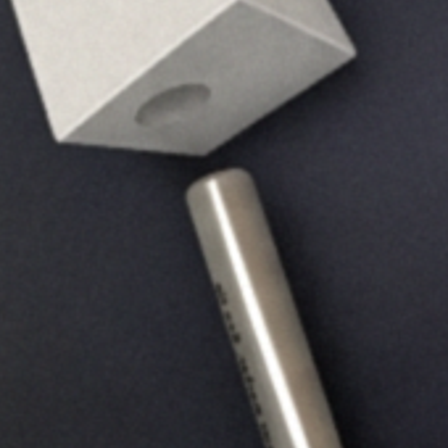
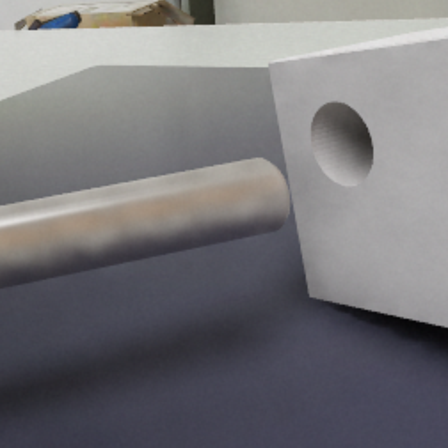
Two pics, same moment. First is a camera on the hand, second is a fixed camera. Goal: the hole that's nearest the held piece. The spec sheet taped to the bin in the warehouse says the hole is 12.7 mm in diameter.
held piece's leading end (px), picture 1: (216, 181)
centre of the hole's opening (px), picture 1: (173, 105)
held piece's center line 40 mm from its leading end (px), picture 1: (297, 426)
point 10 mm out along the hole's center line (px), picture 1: (196, 161)
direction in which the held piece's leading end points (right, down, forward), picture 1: [-0.30, -0.91, 0.28]
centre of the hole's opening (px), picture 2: (340, 144)
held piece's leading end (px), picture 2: (270, 193)
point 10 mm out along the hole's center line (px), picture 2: (285, 157)
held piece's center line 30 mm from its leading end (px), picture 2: (77, 231)
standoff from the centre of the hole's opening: 13.0 mm
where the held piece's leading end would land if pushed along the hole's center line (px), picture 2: (342, 175)
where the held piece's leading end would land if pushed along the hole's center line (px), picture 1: (187, 111)

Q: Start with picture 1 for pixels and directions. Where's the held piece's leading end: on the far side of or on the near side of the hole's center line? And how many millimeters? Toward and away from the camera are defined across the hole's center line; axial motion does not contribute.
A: far side, 4.4 mm

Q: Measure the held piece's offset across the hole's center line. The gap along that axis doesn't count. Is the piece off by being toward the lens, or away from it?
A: Away from the lens, 4.4 mm.

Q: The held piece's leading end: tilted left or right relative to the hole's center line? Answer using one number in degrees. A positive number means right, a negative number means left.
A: 5

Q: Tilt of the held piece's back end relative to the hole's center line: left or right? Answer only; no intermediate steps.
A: left

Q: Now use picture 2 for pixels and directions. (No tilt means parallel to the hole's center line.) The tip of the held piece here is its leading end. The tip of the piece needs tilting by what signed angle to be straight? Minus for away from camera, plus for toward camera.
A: -4°

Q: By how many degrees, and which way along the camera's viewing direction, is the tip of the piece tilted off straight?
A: 4° toward the camera

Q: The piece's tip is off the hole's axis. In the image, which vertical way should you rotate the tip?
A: Up
